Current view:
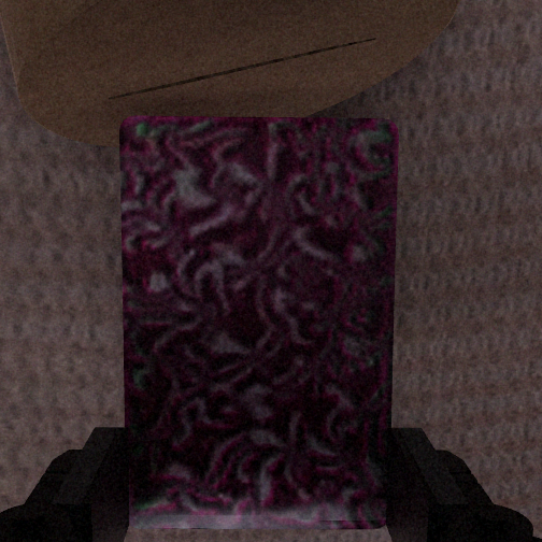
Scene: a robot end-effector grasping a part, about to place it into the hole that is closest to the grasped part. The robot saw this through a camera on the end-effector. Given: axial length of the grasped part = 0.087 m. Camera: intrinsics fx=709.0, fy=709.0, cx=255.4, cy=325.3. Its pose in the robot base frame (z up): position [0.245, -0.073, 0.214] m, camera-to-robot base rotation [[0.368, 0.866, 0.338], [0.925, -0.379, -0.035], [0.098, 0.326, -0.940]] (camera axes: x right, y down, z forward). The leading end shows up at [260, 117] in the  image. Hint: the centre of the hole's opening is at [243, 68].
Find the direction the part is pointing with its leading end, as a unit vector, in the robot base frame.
[-0.90, 0.39, -0.22]

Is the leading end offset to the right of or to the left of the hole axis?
Right

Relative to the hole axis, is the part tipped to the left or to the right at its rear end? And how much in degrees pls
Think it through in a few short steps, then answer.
Leading end at [260, 117]
50 mm back along its center line: [258, 360]
If it were straight, that would be at [319, 356]
The difference has a component of 60.9 px to the left
At about 4.85 px/mm, that's 60.9 / 4.85 = 12.6 mm
Its rear end leans asin(12.6 / 50) = 15° that way, so its leading end points to the right
=> Left, 15°

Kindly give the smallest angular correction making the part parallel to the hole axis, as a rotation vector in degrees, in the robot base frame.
[-6, -8, 13]

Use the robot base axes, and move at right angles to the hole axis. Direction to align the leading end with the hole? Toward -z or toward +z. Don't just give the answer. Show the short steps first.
Move to the right ≈ -0.9 mm, along [0.12, 0.99, 0.09]
Move away from the viewer ≈ 4.4 mm, along [0.38, 0.03, -0.92]
z: -0.9 × 0.09 + 4.4 × -0.92 = -4.1 mm
=> -z

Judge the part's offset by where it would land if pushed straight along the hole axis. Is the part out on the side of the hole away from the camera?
No

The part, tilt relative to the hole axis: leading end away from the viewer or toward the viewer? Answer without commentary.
Toward

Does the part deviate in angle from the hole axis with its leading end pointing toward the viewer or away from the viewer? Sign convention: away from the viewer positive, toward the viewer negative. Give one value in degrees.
-7

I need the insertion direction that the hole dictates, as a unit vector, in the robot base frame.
[-0.92, 0.15, -0.37]

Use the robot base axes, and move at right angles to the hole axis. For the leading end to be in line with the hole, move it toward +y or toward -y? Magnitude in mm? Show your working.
Move to the right ≈ -0.9 mm, along [0.12, 0.99, 0.09]
Move away from the viewer ≈ 4.4 mm, along [0.38, 0.03, -0.92]
y: -0.9 × 0.99 + 4.4 × 0.03 = -0.8 mm
=> -y, 0.8 mm

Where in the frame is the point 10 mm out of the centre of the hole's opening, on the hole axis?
[254, 114]

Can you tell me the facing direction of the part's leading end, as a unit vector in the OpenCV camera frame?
[0.01, -0.99, -0.11]

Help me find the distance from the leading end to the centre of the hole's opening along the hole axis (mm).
12.3 mm

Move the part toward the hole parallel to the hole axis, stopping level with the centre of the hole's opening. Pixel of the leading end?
[245, 59]
